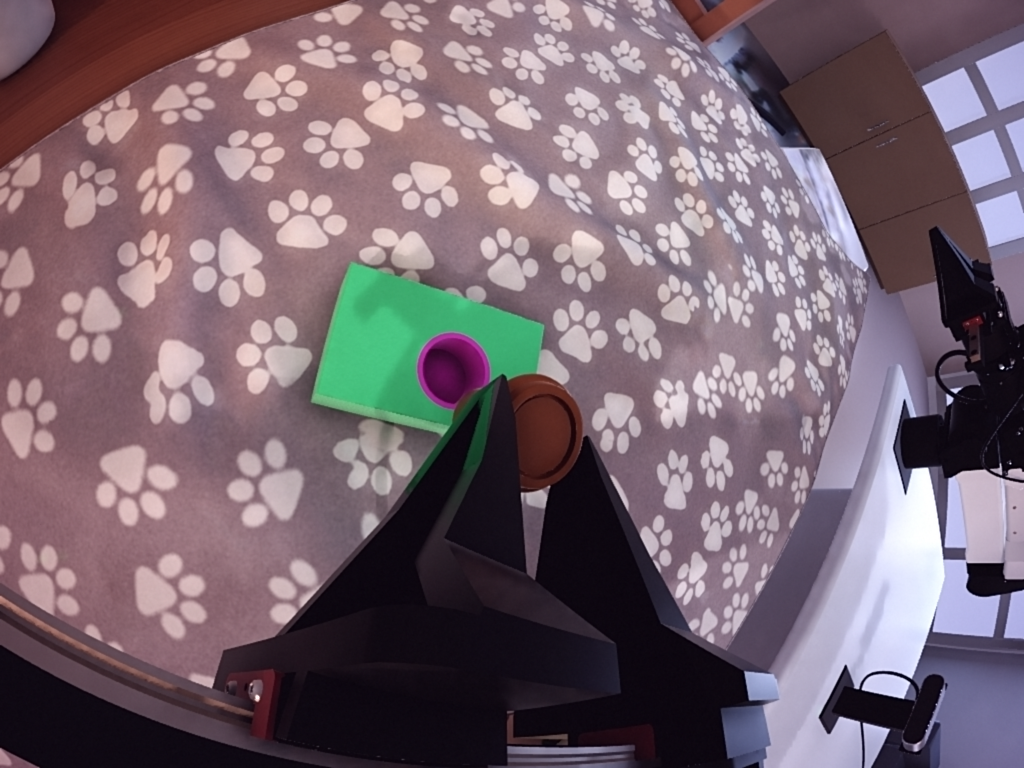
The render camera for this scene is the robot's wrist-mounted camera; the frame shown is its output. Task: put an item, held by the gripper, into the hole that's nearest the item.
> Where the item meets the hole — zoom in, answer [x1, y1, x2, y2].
[320, 270, 660, 610]
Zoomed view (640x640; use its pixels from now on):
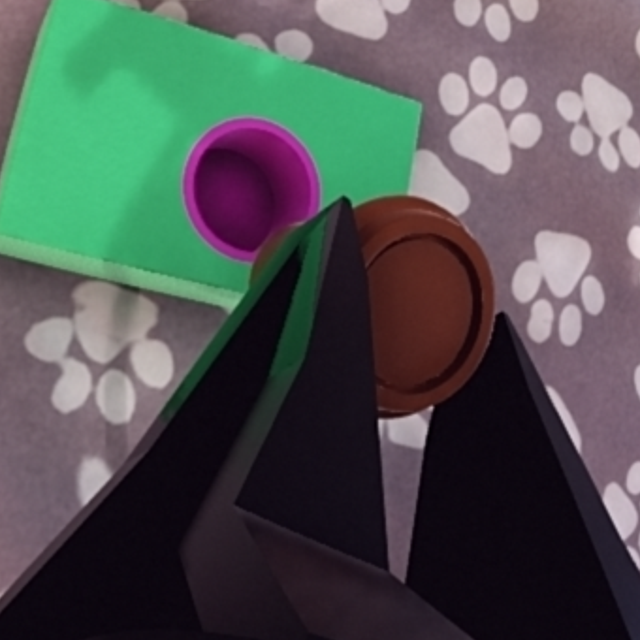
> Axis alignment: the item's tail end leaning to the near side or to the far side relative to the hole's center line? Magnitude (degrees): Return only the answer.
2 degrees to the far side
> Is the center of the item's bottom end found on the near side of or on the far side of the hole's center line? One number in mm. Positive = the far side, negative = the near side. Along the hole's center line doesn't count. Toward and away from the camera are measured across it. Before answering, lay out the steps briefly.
Leading end at (301, 283), hole at (253, 189)
Gap along the axis ≈ 30.1 mm
Pushed straight in, it lands at (238, 293)
Its miss has a component of 46.3 px to the near side
Scale that way ≈ 4.85 px/mm
Offset = 46.3 / 4.85 = 9.5 mm
So: -9.5
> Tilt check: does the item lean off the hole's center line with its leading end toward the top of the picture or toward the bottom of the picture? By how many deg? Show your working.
Leading end at (301, 283)
30 mm back along its center line: (410, 312)
If it were straight, that would be at (392, 267)
The difference has a component of 49.5 px toward the bottom of the picture
At about 7.59 px/mm, that's 49.5 / 7.59 = 6.5 mm
Its tail end leans asin(6.5 / 30) = 13° that way, so its leading end points toward the top of the picture
So: 13 degrees up
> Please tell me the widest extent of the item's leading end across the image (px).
124
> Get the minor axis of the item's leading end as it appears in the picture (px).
108
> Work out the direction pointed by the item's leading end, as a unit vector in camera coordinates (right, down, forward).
[-0.54, -0.06, 0.84]
